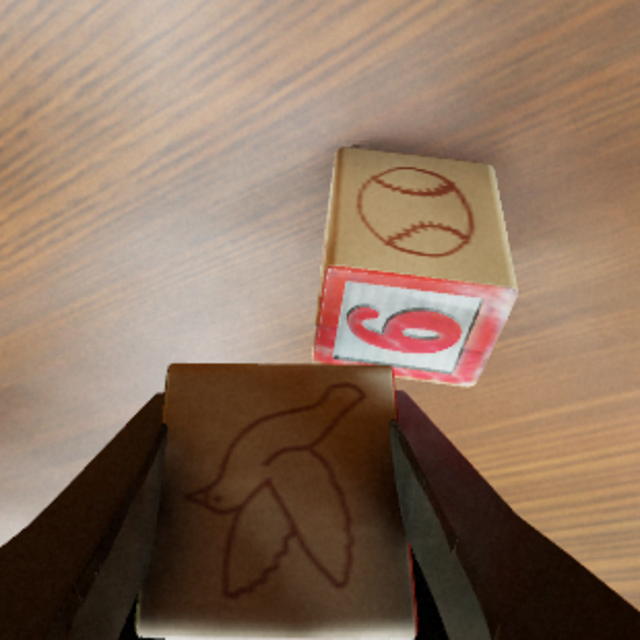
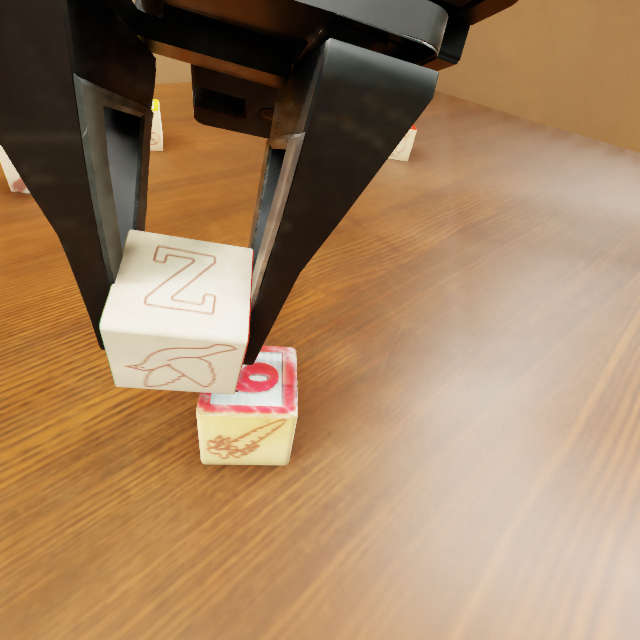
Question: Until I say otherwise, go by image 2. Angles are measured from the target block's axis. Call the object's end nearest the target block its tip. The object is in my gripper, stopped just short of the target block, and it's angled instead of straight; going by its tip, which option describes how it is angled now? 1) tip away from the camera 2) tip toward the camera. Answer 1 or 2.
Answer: 1

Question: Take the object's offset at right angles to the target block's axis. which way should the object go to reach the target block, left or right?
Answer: right

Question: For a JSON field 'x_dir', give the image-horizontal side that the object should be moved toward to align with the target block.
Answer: right

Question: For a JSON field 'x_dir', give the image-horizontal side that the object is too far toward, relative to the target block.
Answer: left

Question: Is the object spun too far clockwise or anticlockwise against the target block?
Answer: anticlockwise

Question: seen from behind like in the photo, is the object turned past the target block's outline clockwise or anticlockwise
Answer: anticlockwise

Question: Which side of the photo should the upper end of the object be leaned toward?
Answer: The left.

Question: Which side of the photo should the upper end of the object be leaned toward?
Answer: The left.

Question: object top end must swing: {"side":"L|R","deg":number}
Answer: {"side":"L","deg":5.2}
